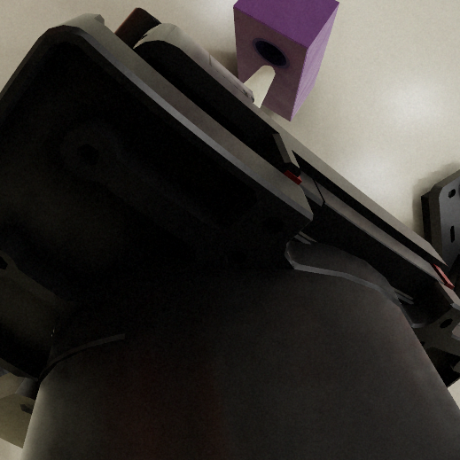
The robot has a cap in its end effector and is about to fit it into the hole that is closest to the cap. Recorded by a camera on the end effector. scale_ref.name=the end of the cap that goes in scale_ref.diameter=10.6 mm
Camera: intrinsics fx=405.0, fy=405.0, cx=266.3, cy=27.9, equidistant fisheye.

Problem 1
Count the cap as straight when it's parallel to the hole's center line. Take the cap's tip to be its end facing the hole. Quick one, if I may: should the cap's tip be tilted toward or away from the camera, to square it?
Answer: Toward
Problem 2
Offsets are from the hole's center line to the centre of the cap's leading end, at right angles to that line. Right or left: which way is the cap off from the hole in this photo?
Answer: It's off to the right.
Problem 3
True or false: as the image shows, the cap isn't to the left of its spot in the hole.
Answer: True
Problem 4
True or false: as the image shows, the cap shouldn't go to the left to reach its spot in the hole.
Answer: False
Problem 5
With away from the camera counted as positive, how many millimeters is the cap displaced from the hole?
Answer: 2.6 mm
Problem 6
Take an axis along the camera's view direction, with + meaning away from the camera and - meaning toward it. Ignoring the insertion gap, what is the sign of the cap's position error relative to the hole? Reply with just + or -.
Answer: +
